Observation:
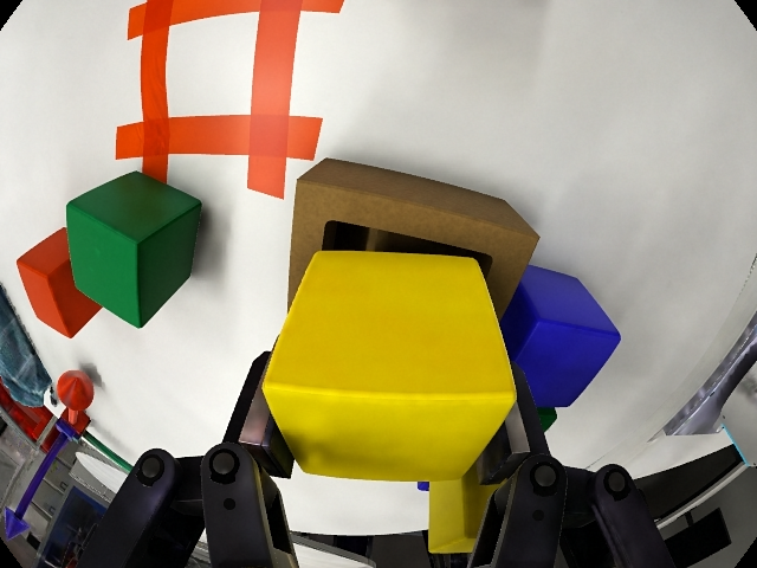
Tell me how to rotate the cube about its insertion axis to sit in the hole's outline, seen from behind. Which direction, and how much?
Clockwise, 10 degrees
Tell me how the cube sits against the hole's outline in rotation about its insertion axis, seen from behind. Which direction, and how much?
Counterclockwise, 10 degrees
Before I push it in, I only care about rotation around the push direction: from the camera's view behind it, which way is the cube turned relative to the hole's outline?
Counterclockwise
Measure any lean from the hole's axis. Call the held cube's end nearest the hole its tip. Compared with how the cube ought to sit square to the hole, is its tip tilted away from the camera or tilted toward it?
Toward it
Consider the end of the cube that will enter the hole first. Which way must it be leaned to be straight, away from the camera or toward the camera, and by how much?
Away from the camera, 5°
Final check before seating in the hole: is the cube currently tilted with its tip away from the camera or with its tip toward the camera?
It is tilted with its tip 5° toward the camera.
